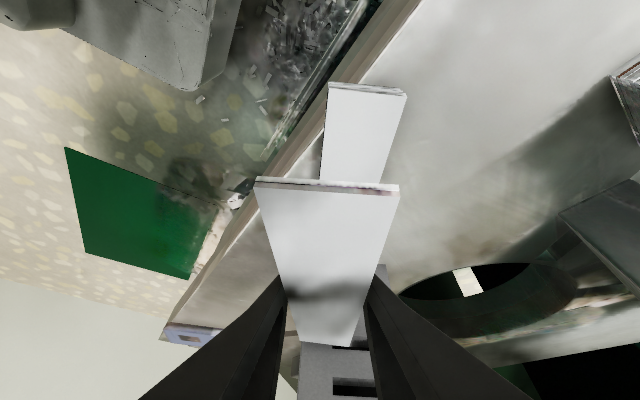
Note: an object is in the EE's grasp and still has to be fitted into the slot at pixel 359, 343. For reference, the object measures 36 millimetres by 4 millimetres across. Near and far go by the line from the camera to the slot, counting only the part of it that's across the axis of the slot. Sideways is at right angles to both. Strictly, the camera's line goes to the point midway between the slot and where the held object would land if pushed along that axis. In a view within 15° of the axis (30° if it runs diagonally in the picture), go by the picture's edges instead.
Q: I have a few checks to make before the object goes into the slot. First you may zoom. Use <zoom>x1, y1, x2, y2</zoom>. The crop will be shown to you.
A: <zoom>220, 180, 420, 380</zoom>
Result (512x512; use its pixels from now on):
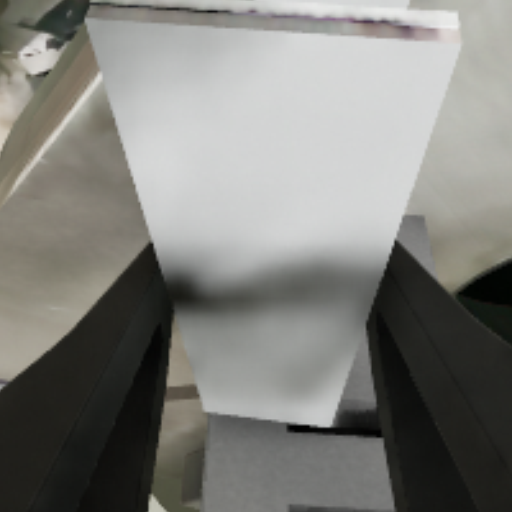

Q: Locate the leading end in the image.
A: (267, 411)

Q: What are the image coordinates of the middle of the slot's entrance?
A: (357, 417)

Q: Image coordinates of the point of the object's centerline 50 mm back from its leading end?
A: (267, 355)

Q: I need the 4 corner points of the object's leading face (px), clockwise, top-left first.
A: (206, 395), (330, 411), (330, 427), (204, 411)

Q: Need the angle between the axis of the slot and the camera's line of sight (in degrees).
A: 21 deg

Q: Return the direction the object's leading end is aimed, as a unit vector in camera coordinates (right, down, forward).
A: [0.01, 0.70, 0.71]

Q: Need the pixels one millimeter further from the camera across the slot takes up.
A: 3.6

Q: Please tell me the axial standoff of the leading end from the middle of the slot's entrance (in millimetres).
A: 2 mm

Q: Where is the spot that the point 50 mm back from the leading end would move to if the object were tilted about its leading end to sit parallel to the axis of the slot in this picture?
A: (288, 339)

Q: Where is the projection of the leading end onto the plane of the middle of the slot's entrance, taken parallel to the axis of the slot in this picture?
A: (266, 413)

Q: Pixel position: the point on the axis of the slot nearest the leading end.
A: (359, 415)

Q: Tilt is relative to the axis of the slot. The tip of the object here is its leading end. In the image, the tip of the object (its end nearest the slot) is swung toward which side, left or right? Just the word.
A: right

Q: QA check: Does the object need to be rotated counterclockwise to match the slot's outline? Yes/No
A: Yes

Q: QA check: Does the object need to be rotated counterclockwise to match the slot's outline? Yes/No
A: Yes

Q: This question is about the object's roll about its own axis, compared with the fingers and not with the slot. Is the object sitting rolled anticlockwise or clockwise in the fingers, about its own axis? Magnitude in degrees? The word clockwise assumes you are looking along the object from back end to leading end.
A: Clockwise, 6 deg

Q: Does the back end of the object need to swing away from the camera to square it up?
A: Yes

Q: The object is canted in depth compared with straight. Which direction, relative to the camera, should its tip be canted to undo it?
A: Toward the camera
